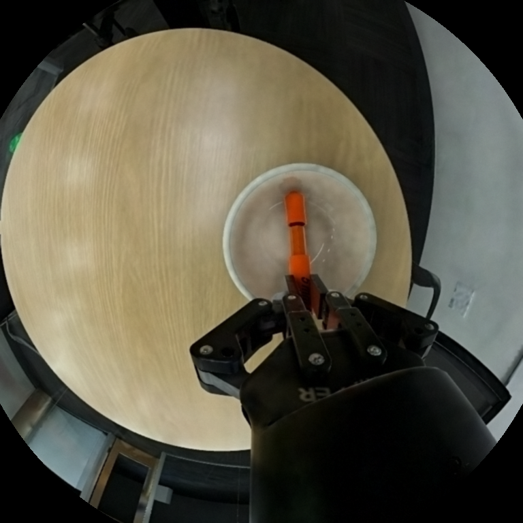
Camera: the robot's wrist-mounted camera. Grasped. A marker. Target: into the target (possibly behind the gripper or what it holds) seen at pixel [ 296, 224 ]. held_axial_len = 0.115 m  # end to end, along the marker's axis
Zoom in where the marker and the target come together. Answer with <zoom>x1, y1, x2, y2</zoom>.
<zoom>240, 180, 340, 280</zoom>
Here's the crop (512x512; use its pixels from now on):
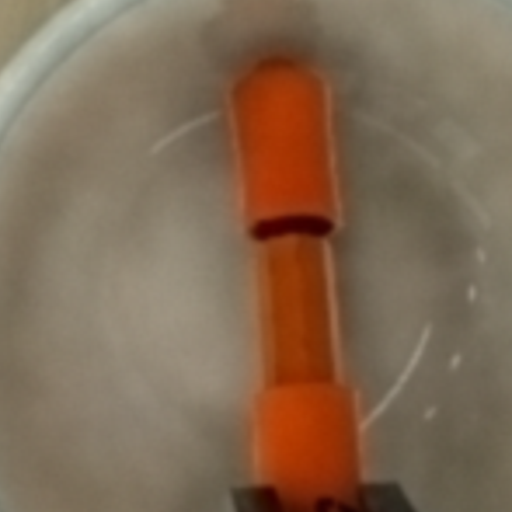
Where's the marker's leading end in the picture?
x=293, y=248
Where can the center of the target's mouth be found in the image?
x=292, y=229
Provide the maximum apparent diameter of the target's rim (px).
84 px
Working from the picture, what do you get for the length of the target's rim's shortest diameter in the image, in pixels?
27 px
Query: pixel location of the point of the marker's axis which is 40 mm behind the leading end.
x=309, y=472
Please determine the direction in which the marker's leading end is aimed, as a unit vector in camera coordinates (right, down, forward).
[-0.02, -0.97, 0.24]
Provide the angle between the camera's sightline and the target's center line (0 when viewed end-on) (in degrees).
71°
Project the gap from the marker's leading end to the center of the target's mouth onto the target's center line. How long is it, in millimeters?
3.4 mm
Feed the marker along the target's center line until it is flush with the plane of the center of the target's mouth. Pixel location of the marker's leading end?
x=291, y=230
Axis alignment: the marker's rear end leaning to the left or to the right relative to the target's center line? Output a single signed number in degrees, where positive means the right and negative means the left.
0
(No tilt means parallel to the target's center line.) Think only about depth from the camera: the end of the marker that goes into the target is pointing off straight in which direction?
Away from the camera
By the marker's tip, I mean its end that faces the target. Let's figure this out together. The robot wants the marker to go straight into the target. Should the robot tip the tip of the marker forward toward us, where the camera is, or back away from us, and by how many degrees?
Forward toward us, 5 degrees.
